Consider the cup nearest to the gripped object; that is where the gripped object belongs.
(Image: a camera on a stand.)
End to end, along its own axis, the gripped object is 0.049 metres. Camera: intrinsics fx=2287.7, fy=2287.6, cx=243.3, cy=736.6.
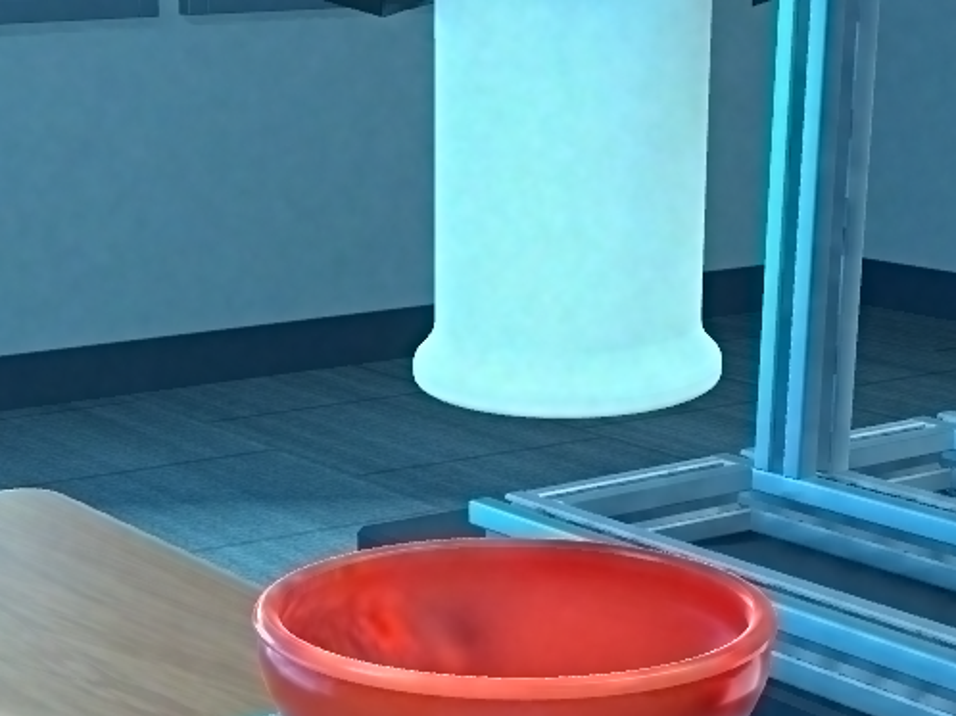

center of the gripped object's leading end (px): [566, 376]
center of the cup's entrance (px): [512, 601]
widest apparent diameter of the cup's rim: 475 px
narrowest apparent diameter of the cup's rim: 135 px
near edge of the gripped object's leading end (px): [566, 420]
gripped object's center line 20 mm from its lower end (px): [569, 166]
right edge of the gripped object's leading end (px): [720, 375]
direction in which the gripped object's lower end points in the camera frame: [0.04, 0.91, 0.41]
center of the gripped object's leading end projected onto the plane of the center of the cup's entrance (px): [561, 548]
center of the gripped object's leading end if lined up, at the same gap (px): [515, 417]
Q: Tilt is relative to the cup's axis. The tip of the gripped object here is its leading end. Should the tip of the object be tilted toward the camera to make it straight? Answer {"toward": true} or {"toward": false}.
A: {"toward": true}
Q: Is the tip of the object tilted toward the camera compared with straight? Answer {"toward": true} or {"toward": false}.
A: {"toward": false}
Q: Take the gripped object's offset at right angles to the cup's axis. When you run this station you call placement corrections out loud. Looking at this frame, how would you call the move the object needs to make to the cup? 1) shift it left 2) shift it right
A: 1
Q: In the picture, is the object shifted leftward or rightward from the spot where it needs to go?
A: It's shifted rightward.
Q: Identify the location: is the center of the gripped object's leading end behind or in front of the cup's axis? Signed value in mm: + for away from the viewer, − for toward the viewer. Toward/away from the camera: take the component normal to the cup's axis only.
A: 19
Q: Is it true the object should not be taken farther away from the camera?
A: Yes
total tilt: 5°
